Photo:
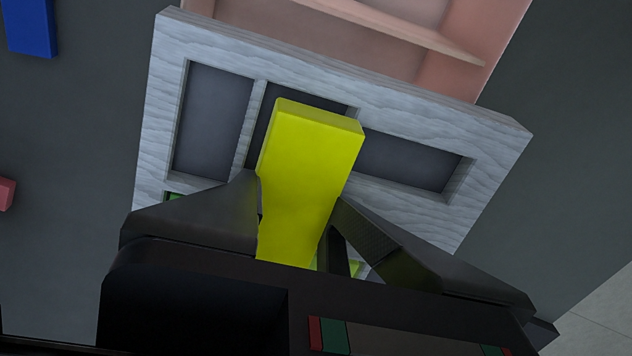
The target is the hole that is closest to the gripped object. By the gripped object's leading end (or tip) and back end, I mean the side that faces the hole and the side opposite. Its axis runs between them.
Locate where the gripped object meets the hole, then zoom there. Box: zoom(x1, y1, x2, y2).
zoom(170, 30, 440, 300)
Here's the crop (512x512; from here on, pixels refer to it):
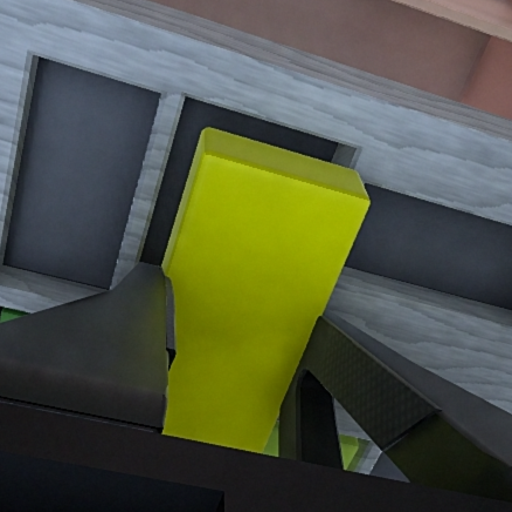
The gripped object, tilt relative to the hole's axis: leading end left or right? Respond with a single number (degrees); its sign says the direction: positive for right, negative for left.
-0.5
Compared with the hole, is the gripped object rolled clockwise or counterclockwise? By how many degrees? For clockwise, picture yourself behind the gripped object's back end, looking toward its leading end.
Clockwise, 0.1 degrees
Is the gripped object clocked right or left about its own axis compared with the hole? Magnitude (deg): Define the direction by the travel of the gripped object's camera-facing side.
Right, 0.1 degrees
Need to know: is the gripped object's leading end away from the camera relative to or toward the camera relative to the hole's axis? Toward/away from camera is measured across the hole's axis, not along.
Away
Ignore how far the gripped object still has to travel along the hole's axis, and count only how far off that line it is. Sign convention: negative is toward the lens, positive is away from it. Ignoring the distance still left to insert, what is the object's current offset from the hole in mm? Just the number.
2
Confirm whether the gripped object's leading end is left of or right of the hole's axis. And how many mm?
Right, 2 mm
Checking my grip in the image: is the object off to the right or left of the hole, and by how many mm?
Right, 2 mm
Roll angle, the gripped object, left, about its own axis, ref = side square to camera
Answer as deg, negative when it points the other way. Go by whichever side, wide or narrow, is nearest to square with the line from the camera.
-20.0
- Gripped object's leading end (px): (233, 286)
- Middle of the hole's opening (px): (223, 270)
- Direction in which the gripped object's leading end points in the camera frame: [-0.08, -0.51, 0.86]
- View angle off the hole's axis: 31.0 degrees
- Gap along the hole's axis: 3 mm
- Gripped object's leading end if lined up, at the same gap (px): (223, 277)
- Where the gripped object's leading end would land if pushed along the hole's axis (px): (233, 278)
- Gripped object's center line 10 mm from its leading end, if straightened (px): (235, 316)
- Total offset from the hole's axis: 3 mm
